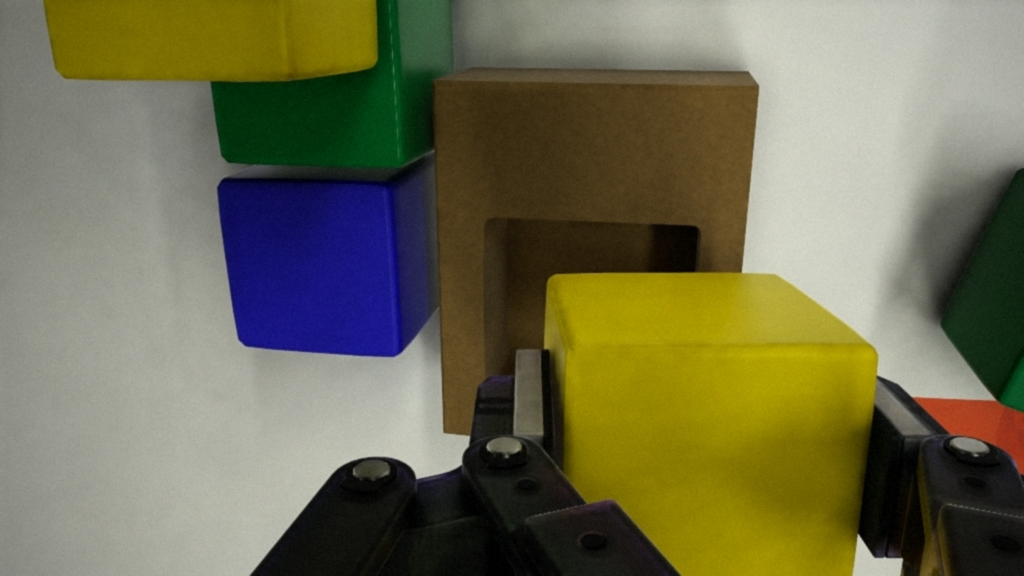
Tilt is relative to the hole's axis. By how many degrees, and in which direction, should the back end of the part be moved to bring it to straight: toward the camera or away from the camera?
6°, away from the camera
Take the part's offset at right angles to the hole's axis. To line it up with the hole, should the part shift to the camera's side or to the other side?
the other side
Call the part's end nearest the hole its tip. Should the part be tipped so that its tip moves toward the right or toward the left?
Its tip should move toward the right.
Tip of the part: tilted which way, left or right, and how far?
10° to the left
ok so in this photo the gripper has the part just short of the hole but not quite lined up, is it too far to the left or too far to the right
too far to the right
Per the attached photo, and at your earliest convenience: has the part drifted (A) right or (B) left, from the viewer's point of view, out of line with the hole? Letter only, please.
A
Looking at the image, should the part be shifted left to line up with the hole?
Yes
